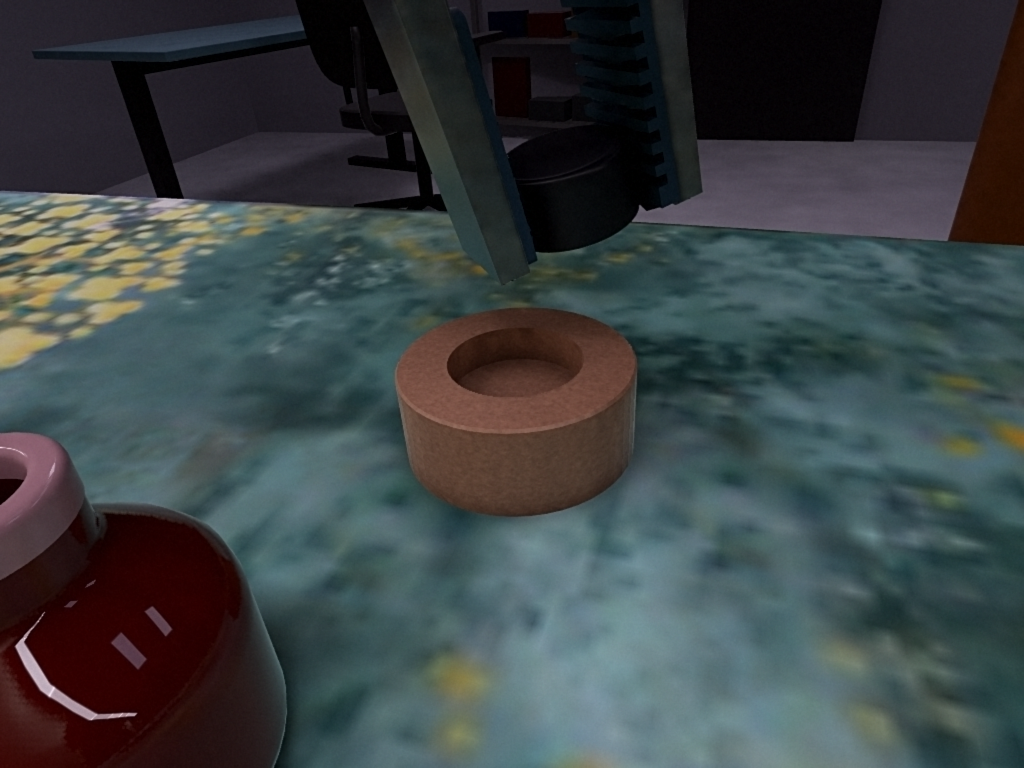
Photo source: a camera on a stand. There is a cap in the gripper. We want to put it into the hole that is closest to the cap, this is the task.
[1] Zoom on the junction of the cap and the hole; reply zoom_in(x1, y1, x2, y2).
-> zoom_in(360, 0, 790, 430)
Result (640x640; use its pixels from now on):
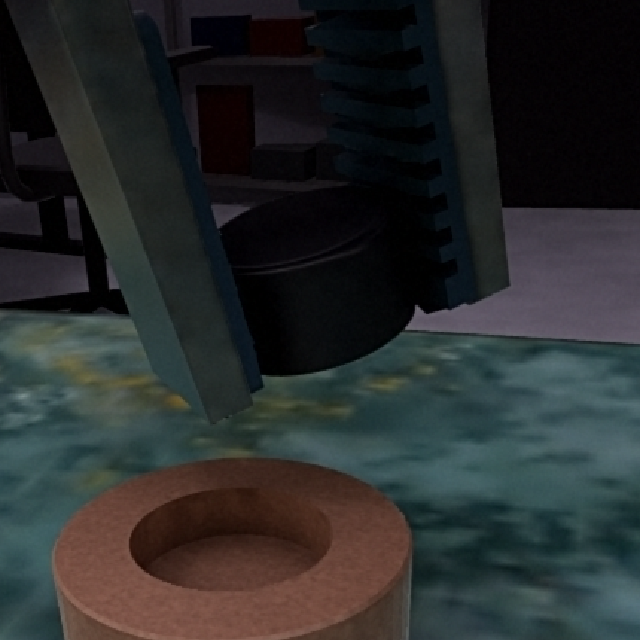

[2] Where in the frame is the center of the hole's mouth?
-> (230, 535)

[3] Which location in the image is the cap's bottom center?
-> (318, 325)

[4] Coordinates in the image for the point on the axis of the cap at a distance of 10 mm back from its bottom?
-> (301, 255)

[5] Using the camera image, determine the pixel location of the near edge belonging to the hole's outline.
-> (228, 591)

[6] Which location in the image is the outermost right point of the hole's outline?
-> (333, 531)

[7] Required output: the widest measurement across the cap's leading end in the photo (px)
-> 198 px

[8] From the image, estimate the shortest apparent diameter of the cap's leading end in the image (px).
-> 86 px

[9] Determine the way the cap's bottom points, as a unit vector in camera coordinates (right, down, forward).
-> [0.27, 0.75, 0.60]

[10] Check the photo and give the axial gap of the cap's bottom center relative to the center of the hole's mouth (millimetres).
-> 28 mm

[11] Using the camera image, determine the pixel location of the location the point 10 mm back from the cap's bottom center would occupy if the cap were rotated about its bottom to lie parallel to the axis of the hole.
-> (317, 249)

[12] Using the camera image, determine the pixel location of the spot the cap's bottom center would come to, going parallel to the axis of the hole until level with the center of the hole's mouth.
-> (320, 508)

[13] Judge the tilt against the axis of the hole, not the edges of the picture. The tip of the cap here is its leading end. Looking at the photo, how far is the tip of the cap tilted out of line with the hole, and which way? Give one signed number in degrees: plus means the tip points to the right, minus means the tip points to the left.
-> 11.9°

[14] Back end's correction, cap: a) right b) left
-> a

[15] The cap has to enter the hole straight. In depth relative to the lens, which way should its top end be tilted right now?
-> Away from the lens

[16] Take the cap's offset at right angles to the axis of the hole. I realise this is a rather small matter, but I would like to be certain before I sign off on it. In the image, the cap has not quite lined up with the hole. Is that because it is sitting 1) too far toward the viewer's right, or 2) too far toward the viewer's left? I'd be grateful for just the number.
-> 1

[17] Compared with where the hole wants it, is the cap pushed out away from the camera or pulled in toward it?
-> Pushed out

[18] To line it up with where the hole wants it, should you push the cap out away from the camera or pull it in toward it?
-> Pull in

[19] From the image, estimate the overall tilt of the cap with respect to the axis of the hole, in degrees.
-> 13.6 degrees
